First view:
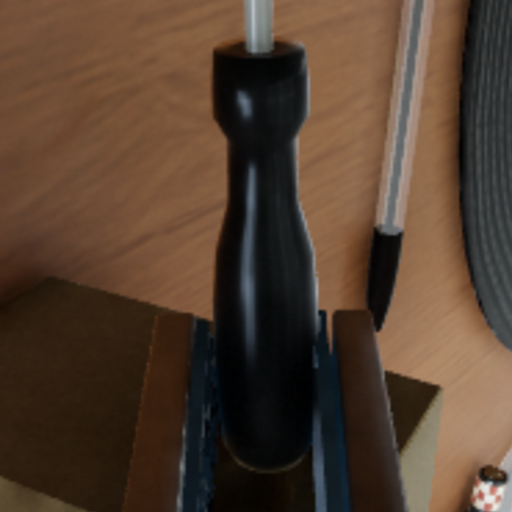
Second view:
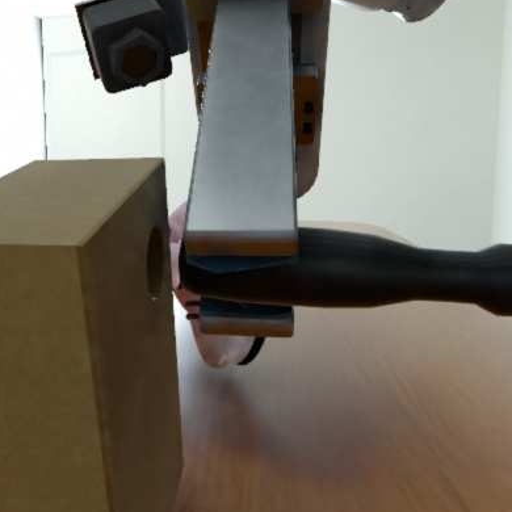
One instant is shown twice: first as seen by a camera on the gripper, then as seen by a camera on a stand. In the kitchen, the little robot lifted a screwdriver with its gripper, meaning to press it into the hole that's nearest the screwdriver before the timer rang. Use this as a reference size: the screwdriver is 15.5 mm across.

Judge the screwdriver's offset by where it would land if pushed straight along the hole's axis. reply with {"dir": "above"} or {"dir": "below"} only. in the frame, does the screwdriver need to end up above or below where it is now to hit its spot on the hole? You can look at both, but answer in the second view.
{"dir": "below"}
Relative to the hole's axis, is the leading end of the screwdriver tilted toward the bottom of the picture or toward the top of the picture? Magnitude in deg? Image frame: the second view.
up, 2.4°
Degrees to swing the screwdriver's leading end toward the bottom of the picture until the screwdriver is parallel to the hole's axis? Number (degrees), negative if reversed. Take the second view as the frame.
+2.4
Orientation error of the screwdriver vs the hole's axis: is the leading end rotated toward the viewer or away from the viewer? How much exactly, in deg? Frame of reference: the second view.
away, 1.3°
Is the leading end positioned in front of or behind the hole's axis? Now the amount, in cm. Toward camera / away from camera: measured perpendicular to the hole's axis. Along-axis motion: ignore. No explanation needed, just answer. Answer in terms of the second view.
in front, 0.46 cm
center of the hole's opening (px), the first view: (244, 491)
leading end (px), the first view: (269, 454)
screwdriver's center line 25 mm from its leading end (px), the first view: (266, 320)
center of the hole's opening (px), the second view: (155, 262)
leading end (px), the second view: (179, 258)
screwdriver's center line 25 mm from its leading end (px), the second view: (306, 266)
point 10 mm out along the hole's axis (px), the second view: (202, 263)
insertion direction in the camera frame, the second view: [-0.97, -0.01, 0.25]
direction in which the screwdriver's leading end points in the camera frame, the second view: [-0.96, -0.05, 0.27]
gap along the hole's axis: 0.60 cm
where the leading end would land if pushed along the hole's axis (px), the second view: (151, 257)
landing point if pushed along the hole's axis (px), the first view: (269, 482)
